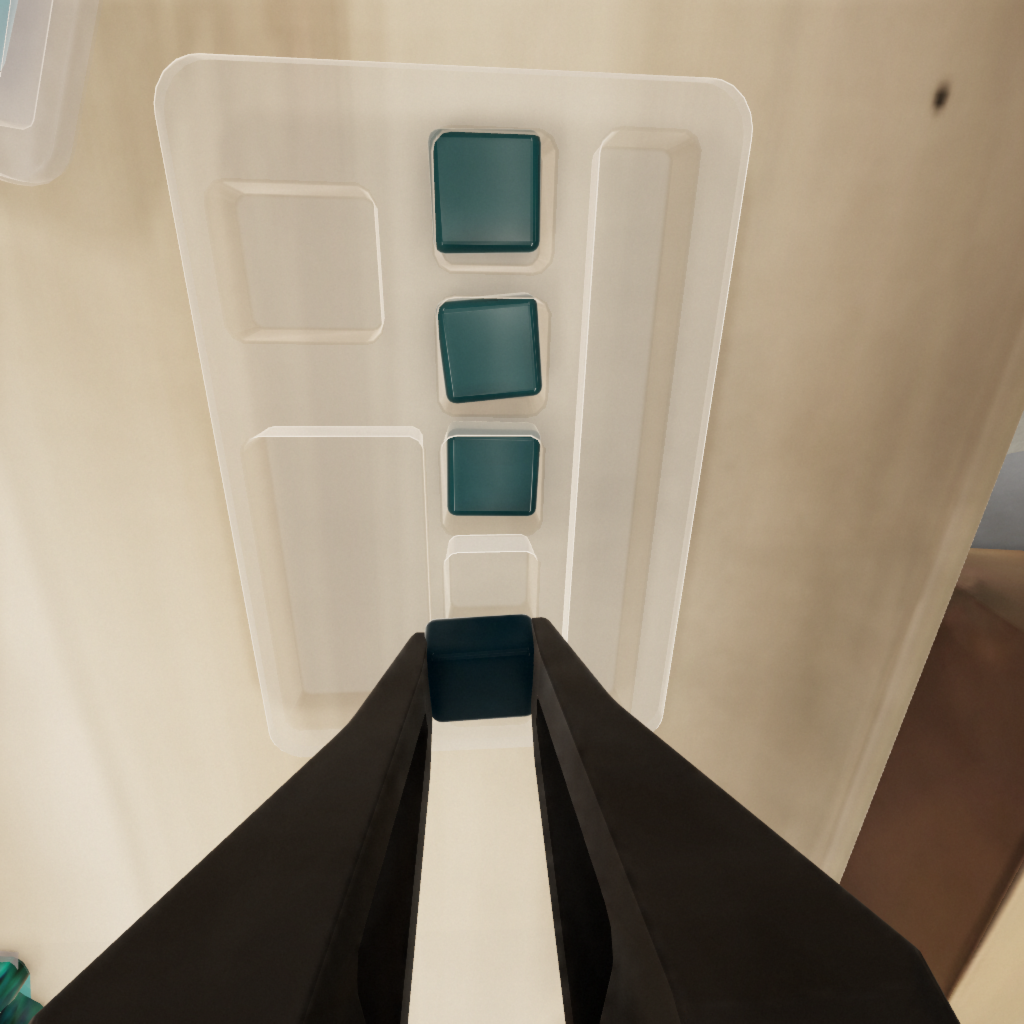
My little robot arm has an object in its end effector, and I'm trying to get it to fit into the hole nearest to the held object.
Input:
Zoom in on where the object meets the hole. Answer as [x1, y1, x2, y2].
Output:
[390, 460, 640, 710]
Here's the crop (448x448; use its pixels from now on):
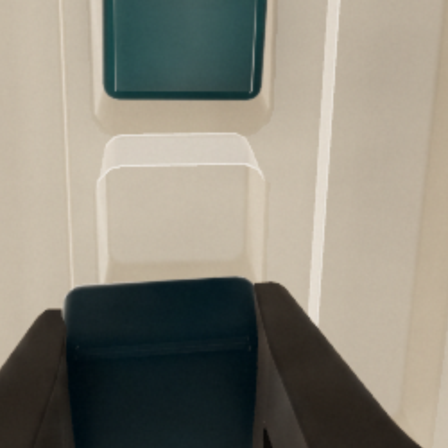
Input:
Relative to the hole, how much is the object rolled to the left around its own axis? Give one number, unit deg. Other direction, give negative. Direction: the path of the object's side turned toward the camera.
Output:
3
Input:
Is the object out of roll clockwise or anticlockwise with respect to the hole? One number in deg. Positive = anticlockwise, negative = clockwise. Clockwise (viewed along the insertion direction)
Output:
3
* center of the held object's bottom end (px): x=162, y=338
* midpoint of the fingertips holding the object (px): x=162, y=338
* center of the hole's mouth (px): x=181, y=244
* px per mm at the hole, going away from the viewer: 6.5
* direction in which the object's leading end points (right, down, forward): [-0.08, -0.57, 0.82]
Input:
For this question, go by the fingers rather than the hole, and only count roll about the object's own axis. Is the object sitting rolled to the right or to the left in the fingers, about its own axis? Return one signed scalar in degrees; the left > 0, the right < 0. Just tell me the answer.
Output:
1
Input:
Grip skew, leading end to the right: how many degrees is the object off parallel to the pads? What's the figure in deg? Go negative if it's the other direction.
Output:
-1
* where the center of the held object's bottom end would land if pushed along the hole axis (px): x=156, y=228
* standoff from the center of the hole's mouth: 23.8 mm
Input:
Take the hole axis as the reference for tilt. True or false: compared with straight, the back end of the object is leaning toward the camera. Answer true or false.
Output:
false
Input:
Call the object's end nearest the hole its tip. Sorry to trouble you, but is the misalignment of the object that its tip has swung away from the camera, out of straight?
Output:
No
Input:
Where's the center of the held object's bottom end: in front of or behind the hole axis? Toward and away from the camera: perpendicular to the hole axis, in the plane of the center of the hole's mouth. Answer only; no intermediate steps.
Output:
in front
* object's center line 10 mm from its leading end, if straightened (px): x=166, y=398
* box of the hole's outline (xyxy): [95, 165, 268, 319]
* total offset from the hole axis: 4.2 mm
